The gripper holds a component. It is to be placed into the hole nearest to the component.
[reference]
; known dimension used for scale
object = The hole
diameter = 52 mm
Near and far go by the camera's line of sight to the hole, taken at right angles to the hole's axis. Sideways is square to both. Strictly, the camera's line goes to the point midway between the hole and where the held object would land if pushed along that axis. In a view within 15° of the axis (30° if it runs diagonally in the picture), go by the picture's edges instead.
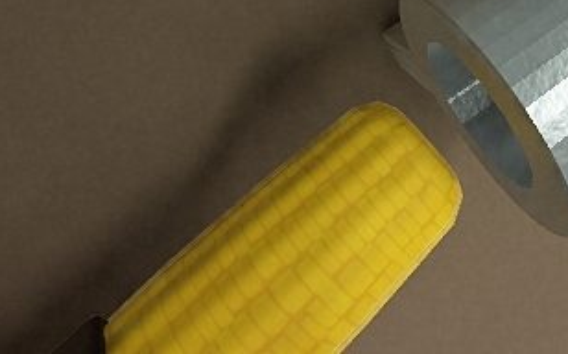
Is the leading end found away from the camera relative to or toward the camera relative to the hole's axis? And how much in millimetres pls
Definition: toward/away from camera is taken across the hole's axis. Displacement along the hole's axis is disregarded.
Hard to tell from this view: somewhere between 3 mm toward and 8 mm away. I'd look again from closer, or from another side.
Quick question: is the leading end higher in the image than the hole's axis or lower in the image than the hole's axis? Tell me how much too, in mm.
higher, 2 mm
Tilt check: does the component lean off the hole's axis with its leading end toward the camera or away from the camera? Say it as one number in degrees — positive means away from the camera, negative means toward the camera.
-4
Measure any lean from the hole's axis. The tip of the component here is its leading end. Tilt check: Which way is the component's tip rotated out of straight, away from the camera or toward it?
The tip is rotated 4° toward the camera.
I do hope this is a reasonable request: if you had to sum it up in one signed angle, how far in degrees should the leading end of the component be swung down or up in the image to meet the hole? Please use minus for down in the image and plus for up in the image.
-8°
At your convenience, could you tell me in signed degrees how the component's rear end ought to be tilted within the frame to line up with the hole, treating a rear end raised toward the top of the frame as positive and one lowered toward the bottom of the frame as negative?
+8°
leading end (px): (426,140)
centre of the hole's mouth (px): (476,114)
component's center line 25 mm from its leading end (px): (363,201)
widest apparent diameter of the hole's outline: 175 px
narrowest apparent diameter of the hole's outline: 39 px
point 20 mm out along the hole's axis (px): (422,153)
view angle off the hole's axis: 77 degrees
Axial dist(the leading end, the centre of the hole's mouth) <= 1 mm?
no
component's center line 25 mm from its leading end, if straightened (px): (356,191)
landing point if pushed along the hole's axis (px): (469,110)
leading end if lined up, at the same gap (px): (432,146)
